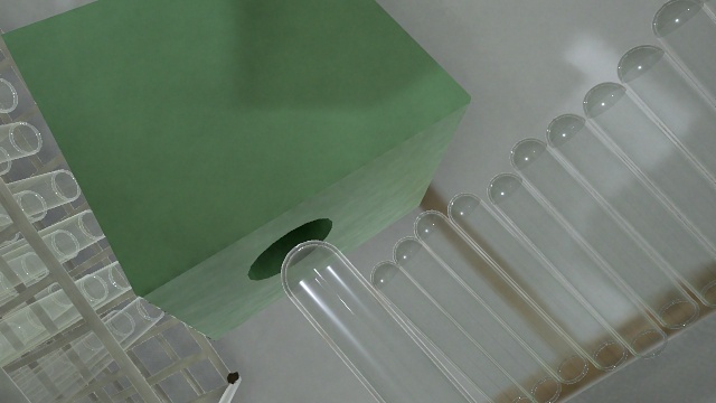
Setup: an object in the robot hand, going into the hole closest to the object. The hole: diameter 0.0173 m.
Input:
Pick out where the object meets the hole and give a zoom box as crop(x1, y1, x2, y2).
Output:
crop(120, 73, 450, 403)
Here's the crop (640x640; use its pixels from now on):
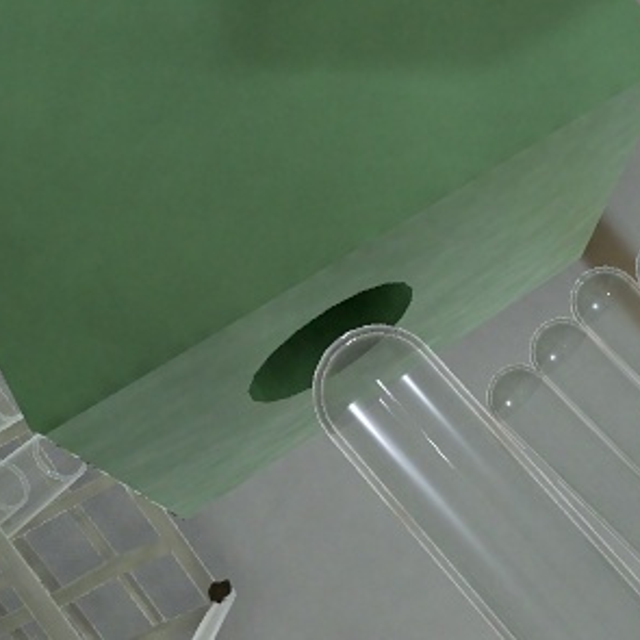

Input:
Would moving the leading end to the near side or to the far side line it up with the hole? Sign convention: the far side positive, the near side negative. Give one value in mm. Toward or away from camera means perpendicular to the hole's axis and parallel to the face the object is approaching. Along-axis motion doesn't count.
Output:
2.5

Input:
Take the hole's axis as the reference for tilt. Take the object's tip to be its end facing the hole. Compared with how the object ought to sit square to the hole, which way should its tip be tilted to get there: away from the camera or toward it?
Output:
Away from the camera

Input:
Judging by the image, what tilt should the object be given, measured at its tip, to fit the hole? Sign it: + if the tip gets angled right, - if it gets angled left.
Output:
7°

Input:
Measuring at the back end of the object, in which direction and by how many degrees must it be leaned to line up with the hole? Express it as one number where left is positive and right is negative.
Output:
+7°

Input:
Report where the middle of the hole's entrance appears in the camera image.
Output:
x=334, y=343

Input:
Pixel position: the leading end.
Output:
x=336, y=341

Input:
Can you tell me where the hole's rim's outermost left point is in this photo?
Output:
x=252, y=400

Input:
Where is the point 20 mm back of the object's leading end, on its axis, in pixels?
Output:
x=490, y=517

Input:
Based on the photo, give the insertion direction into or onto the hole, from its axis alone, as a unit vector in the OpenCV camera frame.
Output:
[-0.59, -0.75, 0.31]

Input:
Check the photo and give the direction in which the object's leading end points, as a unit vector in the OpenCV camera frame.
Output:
[-0.68, -0.72, 0.18]

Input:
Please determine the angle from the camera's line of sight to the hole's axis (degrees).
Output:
72 degrees

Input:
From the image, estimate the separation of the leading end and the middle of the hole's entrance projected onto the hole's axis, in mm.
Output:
0.8 mm

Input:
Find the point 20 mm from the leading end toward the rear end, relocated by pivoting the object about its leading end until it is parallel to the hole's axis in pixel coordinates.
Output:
x=470, y=536

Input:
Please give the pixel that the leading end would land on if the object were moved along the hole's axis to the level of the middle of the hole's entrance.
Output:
x=331, y=335

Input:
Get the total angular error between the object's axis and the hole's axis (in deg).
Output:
9 degrees
